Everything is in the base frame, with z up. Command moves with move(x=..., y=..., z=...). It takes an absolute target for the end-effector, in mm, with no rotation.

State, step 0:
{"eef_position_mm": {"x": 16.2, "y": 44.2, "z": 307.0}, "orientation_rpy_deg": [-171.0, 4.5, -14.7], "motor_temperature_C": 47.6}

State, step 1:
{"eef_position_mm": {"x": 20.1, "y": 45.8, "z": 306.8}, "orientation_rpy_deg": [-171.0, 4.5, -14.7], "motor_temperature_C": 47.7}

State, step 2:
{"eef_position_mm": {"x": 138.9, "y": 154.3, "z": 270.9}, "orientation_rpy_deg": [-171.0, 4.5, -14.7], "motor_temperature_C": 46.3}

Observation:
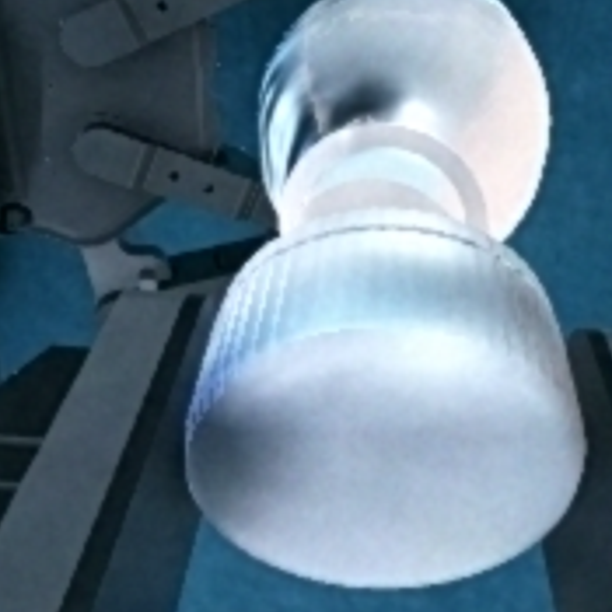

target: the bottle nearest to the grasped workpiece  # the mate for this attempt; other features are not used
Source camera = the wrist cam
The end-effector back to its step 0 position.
move(x=16.2, y=44.2, z=307.0)
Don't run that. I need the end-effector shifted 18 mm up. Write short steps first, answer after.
Now at {"x": 138.9, "y": 154.3, "z": 270.9}
Move by {"x": 0.0, "y": 0.0, "z": 18.0}
x: 138.9 + 0.0 = 138.9
y: 154.3 + 0.0 = 154.3
z: 270.9 + 18.0 = 288.9
Answer: move(x=138.9, y=154.3, z=288.9)
